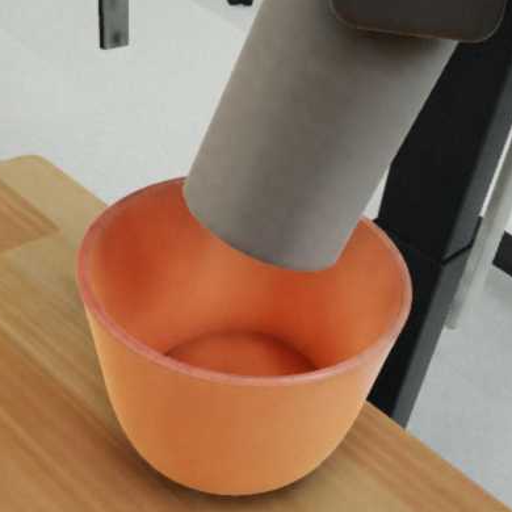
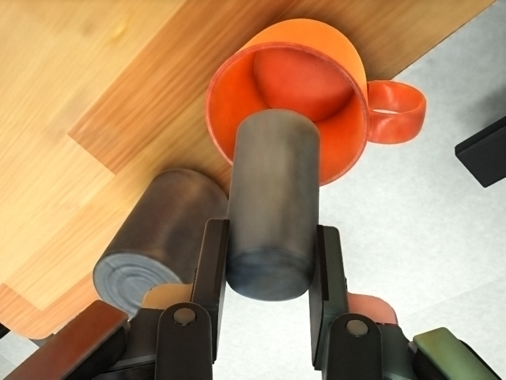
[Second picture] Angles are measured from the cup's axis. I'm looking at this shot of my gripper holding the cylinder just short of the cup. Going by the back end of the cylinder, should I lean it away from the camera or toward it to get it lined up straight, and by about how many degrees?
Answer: Toward the camera, 14.1°
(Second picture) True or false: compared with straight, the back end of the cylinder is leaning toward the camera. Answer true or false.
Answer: false
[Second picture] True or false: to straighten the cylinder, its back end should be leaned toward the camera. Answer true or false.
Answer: true
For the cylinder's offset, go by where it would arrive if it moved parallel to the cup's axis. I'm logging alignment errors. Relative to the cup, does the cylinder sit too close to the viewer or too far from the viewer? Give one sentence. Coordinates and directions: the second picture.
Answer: It sits too far from the viewer.
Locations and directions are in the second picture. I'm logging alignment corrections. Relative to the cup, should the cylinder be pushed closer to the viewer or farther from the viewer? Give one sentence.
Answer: It should be pushed closer to the viewer.
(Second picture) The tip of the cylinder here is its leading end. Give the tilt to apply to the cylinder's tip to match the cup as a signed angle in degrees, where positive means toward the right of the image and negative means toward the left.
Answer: +13.9°
